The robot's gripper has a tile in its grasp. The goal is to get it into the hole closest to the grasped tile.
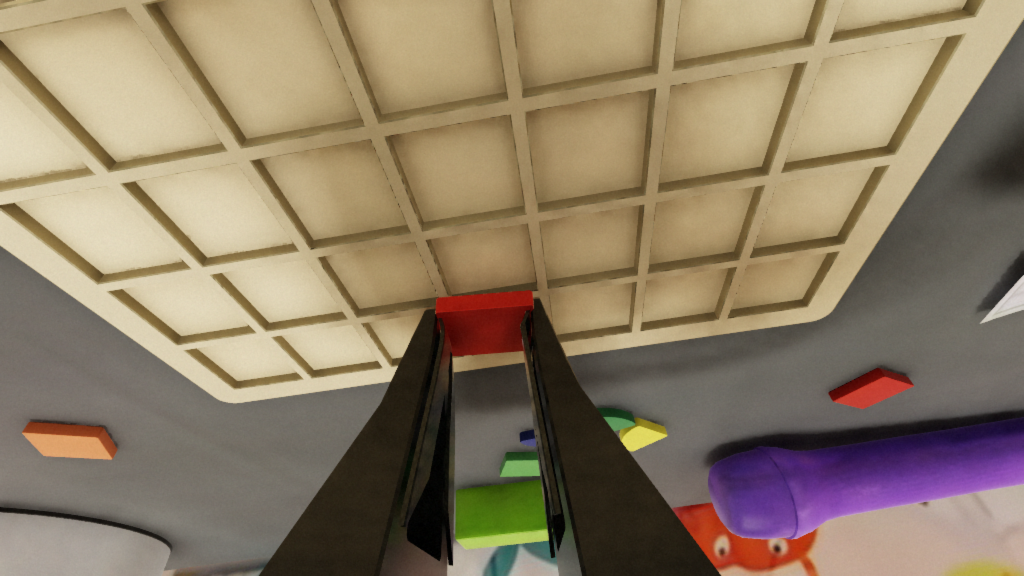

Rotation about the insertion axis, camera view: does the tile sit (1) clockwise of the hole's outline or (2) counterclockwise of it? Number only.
1
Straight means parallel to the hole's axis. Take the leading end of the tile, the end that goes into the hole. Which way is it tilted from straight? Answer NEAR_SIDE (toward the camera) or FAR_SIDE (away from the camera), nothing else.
NEAR_SIDE
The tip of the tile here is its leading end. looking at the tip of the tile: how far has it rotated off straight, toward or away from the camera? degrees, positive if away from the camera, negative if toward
-6.0°
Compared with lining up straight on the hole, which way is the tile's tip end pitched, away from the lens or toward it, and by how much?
Toward the lens, 6.0°
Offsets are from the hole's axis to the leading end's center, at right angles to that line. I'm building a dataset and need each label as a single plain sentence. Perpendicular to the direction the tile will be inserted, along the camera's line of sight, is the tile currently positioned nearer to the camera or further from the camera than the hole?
It is positioned further from the camera.
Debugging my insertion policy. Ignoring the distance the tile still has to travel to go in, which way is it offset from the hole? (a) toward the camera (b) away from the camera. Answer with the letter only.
b
